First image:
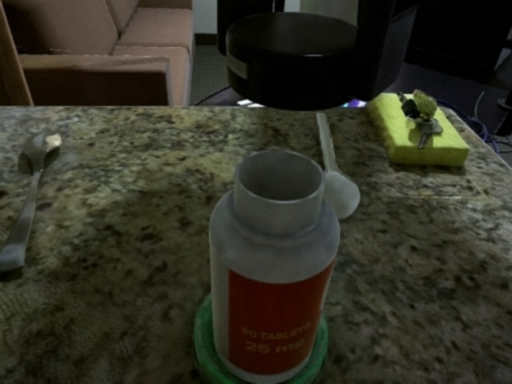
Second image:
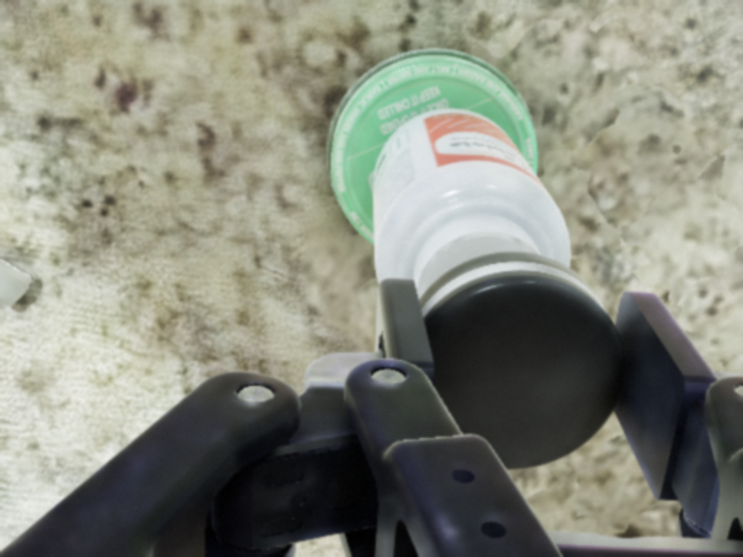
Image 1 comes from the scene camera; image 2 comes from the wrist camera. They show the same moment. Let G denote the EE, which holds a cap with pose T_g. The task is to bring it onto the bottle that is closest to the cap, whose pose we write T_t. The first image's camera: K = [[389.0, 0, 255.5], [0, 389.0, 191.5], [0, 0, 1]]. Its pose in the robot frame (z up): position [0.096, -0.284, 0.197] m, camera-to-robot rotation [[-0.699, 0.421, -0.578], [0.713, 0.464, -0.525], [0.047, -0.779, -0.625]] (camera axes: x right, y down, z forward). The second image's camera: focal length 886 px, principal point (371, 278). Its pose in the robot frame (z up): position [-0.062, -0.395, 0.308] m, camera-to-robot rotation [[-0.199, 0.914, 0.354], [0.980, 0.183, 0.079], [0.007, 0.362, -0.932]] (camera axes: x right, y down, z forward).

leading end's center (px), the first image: (293, 80)
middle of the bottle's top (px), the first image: (279, 173)
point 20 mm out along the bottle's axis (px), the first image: (285, 122)
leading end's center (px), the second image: (505, 345)
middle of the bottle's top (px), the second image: (484, 296)
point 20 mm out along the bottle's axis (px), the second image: (496, 332)
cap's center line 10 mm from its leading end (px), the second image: (513, 369)
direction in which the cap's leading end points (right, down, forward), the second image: [-0.01, -0.38, 0.92]
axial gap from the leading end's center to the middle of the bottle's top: 32.9 mm
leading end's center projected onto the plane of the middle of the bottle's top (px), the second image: (484, 283)
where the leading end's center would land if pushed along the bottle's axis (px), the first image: (283, 169)
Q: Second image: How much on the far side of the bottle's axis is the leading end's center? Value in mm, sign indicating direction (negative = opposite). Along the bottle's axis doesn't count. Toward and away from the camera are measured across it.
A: -3.0
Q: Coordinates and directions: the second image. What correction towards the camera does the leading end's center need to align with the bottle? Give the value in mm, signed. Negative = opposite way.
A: -3.0
